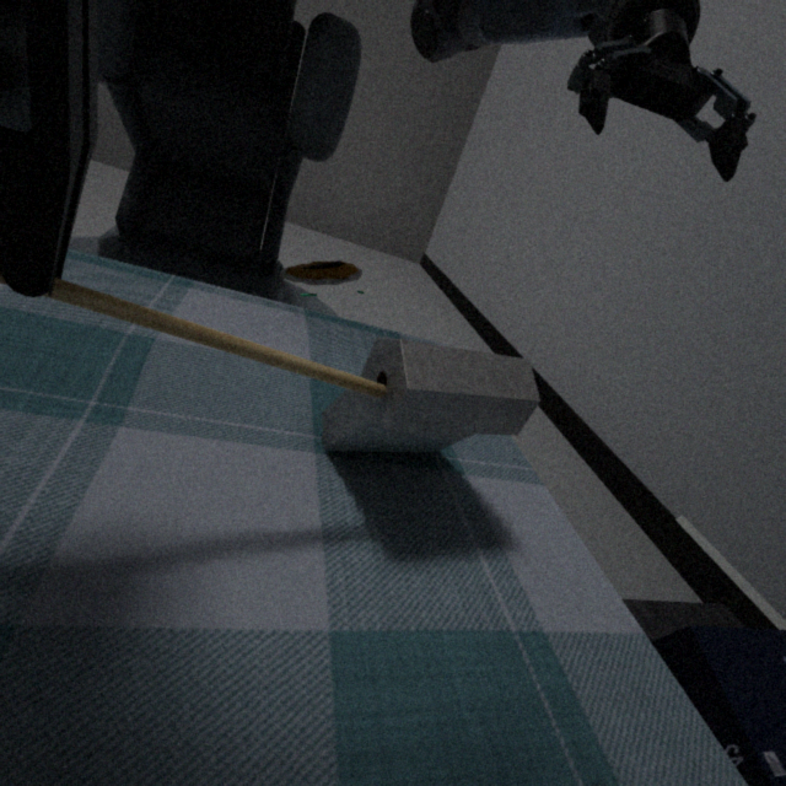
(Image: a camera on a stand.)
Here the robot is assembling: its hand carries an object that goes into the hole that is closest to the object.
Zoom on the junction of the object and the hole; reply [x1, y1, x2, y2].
[280, 320, 410, 450]
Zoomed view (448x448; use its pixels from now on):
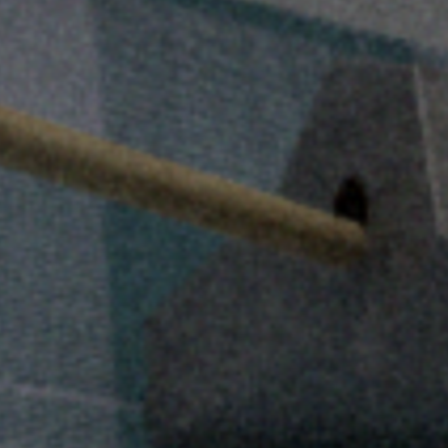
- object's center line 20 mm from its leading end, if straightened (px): (167, 232)
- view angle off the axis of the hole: 61°
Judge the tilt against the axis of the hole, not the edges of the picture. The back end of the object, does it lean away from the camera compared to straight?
No
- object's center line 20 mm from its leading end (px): (178, 192)
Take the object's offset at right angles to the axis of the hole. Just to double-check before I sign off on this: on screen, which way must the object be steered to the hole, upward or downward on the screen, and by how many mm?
Upward, 3.4 mm
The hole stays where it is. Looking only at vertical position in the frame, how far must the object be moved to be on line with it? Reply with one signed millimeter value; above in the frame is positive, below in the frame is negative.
+3.4 mm
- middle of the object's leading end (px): (354, 248)
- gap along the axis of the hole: 0.4 mm
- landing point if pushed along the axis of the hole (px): (358, 249)
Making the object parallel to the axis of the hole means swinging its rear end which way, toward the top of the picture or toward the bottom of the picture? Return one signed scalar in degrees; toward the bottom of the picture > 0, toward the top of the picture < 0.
+11
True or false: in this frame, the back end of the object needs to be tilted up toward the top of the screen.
False
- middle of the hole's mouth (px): (349, 213)
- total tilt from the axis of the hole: 11°
